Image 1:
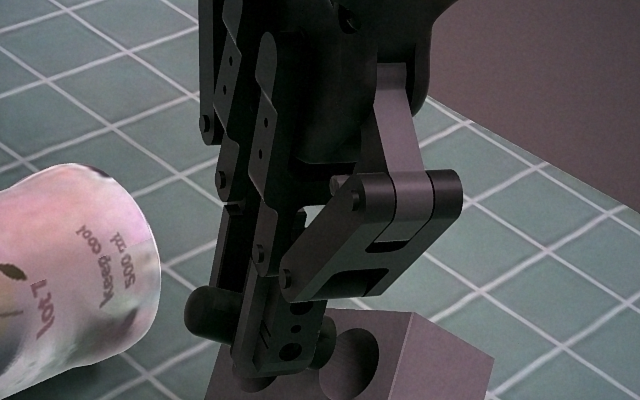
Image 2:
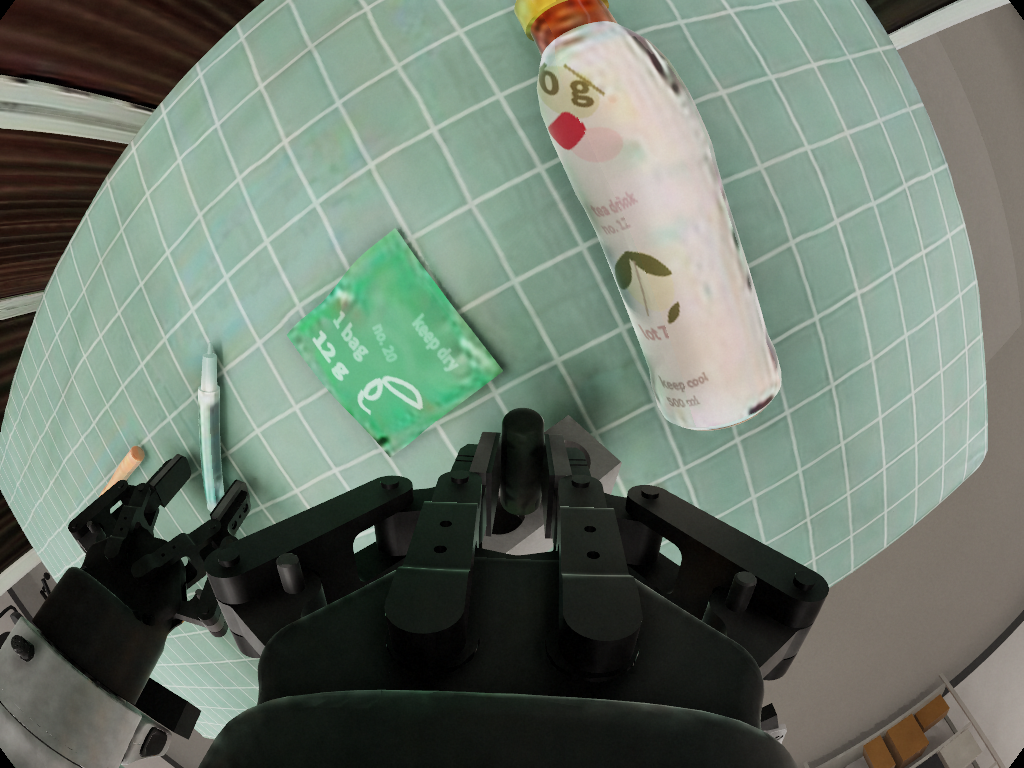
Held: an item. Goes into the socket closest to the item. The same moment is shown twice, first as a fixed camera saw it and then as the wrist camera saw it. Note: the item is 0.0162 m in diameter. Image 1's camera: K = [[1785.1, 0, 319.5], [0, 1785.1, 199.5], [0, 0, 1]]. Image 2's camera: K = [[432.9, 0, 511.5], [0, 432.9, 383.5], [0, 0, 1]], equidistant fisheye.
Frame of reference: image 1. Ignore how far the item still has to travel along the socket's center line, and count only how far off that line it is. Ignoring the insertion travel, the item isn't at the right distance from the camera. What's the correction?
Bring it closer to the camera.
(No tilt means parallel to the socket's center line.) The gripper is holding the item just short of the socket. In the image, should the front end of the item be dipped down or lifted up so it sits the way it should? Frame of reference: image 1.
down
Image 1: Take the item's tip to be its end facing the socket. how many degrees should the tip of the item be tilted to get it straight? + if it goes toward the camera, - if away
-6°
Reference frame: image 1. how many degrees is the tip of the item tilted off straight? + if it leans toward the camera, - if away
+6°
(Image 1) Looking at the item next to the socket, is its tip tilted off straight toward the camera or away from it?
Its tip is tilted off toward the camera.
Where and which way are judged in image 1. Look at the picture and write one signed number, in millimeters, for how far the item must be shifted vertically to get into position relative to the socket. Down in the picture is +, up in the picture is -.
+1.6 mm
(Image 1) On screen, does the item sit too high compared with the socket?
Yes
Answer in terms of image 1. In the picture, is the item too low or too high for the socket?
It's too high in the picture.
